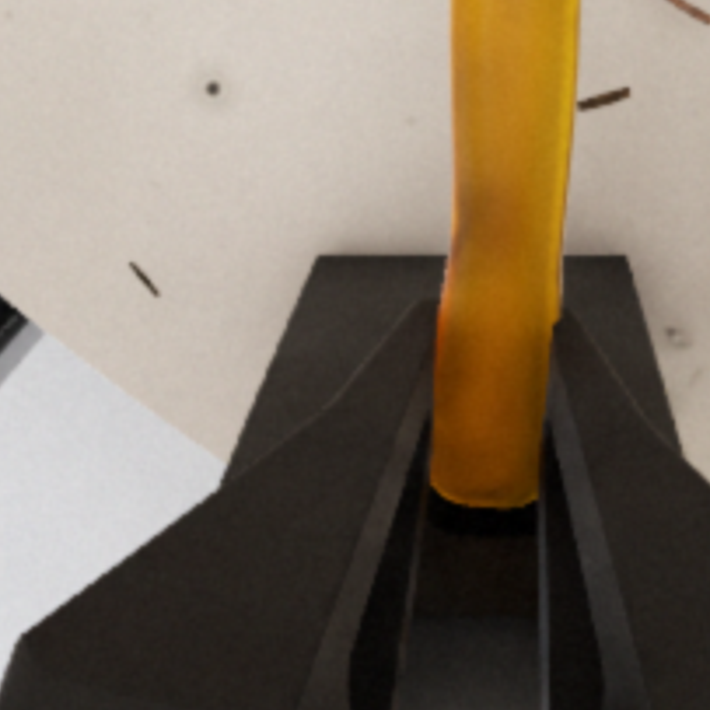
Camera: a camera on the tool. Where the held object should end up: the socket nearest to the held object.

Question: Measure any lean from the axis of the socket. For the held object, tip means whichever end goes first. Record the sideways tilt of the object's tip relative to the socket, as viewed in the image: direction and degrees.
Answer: Left, 3°
